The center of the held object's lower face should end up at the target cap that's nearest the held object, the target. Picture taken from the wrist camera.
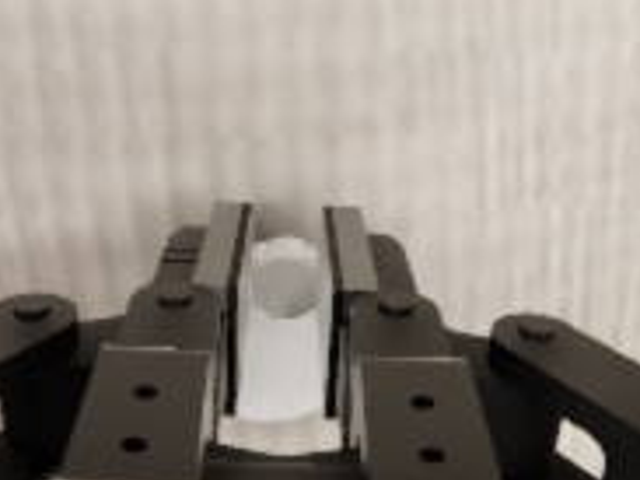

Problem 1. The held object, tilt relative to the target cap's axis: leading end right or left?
Right

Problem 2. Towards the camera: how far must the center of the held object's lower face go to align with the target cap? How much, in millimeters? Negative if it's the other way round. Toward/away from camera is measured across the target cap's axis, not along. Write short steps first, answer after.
Leading end at [285, 272], target cap at [277, 351]
Gap along the axis ≈ 4.7 mm
Pushed straight on, it lands at [281, 261]
Its miss has a component of 84.3 px towards the camera
Scale that way ≈ 4.32 px/mm
Offset = 84.3 / 4.32 = 19.5 mm
Final answer: -19.5

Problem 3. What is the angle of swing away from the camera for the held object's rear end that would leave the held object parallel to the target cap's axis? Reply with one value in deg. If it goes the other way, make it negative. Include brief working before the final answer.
Leading end at [285, 272]
10 mm back along its center line: [284, 289]
If it were straight, that would be at [294, 298]
The difference has a component of 10.3 px towards the camera
At about 4.84 px/mm, that's 10.3 / 4.84 = 2.1 mm
Its rear end leans asin(2.1 / 10) = 12° that way, so its leading end points away from the camera
Final answer: 12

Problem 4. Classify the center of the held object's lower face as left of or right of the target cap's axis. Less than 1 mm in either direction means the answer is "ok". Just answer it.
Right
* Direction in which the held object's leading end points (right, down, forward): [-0.02, -0.17, 0.99]
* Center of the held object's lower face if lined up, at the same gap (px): [281, 363]
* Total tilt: 14°
